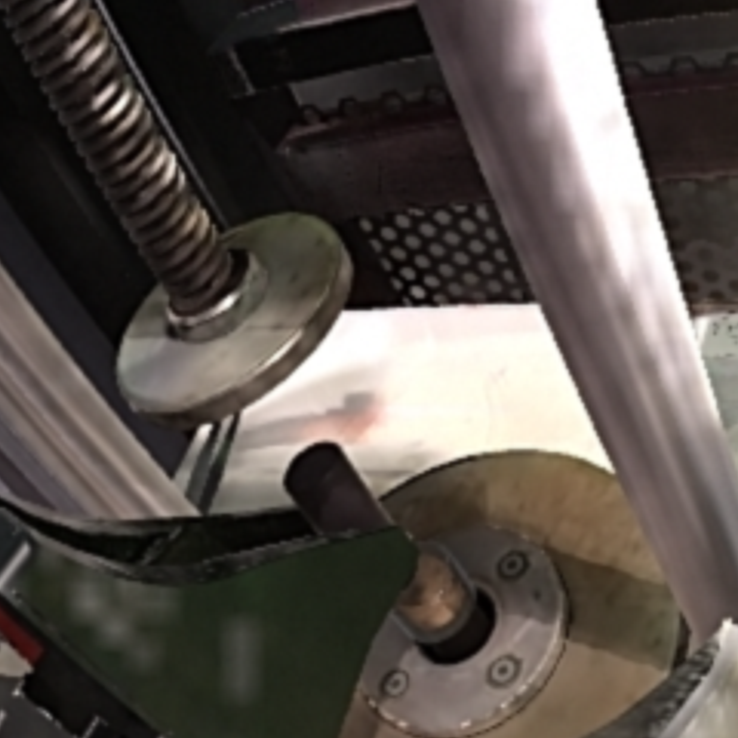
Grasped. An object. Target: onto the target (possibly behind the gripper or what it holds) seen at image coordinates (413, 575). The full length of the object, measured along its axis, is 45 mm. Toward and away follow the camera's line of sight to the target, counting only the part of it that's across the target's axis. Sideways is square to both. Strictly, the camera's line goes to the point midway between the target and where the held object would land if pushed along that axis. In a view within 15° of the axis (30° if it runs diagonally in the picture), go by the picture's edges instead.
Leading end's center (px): (391, 574)
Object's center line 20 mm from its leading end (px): (356, 528)
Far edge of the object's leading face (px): (378, 558)
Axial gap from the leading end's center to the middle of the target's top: 5.5 mm
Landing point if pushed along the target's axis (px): (400, 585)
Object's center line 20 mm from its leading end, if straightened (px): (358, 533)
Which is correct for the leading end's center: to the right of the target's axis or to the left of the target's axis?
Left
